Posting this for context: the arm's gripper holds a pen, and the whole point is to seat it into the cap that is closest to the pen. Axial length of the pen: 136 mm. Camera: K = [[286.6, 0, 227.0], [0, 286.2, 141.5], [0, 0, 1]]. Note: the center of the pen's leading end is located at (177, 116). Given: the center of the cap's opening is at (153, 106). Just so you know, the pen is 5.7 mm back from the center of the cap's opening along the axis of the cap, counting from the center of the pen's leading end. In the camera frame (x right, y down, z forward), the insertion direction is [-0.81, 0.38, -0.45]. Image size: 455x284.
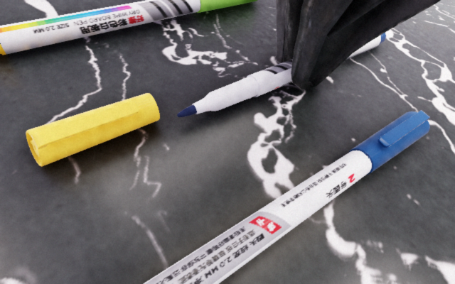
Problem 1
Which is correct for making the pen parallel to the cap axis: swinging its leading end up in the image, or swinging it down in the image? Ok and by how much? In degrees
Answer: 0°
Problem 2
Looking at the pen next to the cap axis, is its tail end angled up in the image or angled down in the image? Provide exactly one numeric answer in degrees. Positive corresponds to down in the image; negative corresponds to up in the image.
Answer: 0
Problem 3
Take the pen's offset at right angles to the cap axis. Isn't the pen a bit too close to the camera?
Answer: Yes
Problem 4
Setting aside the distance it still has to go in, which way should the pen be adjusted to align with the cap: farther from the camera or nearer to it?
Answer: Farther
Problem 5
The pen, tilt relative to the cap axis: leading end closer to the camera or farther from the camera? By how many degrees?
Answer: Closer, 1°
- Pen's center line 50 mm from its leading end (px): (273, 77)
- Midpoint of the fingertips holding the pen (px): (283, 72)
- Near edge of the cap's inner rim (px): (156, 105)
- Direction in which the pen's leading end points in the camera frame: [-0.80, 0.39, -0.46]
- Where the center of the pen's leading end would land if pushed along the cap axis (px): (163, 121)
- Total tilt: 1°
